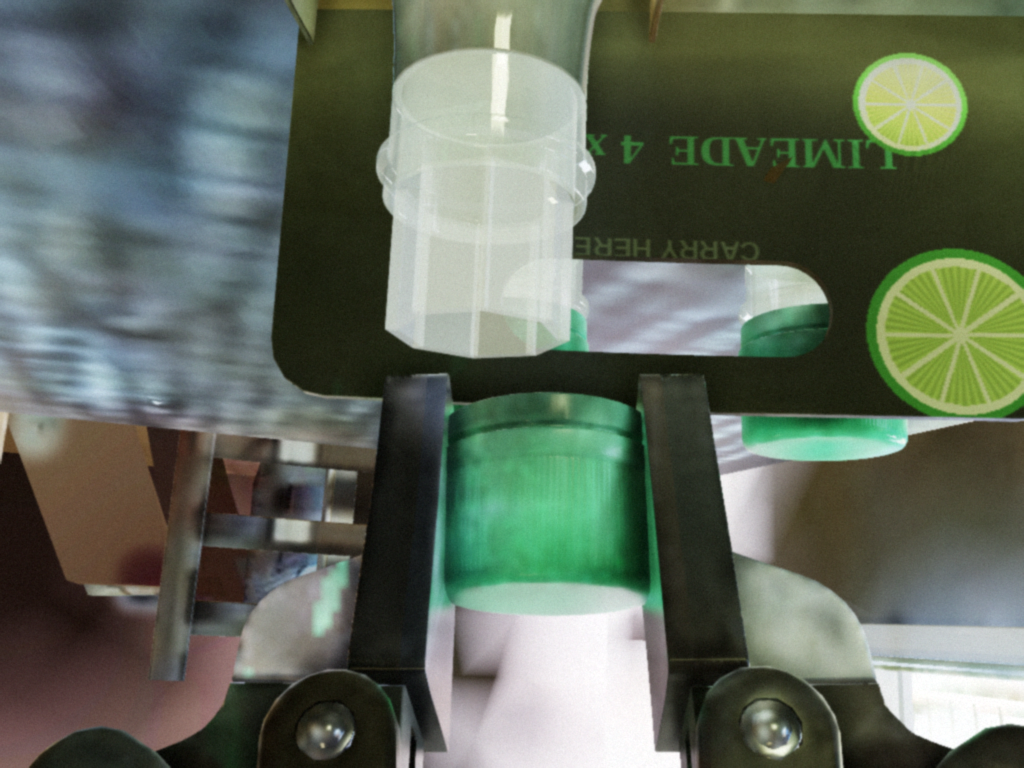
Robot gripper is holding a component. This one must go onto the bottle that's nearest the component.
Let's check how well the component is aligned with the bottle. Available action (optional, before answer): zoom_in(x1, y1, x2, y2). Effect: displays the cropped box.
zoom_in(230, 228, 770, 768)
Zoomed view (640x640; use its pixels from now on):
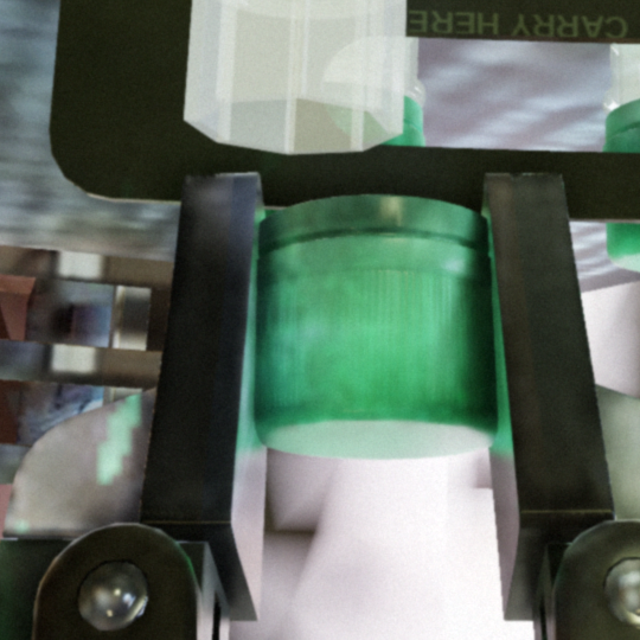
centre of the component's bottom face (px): (375, 238)
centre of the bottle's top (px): (295, 127)
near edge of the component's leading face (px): (381, 193)
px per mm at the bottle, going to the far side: 2.9
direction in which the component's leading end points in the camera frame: [0.01, -0.93, 0.37]
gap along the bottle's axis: 8.7 mm
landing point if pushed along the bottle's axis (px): (377, 156)
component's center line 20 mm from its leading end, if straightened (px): (369, 437)
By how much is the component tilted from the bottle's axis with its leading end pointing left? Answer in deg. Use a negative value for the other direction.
1
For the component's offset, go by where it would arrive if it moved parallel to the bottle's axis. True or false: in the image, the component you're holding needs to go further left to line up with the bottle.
True
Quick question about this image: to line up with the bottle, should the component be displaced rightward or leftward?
It should be displaced leftward.
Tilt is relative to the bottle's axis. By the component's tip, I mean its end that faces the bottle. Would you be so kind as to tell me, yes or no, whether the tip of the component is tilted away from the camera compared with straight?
Yes
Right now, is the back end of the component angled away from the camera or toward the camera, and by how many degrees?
Toward the camera, 8 degrees
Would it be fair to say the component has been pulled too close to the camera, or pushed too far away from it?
pushed
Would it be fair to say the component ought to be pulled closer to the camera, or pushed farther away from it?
pulled
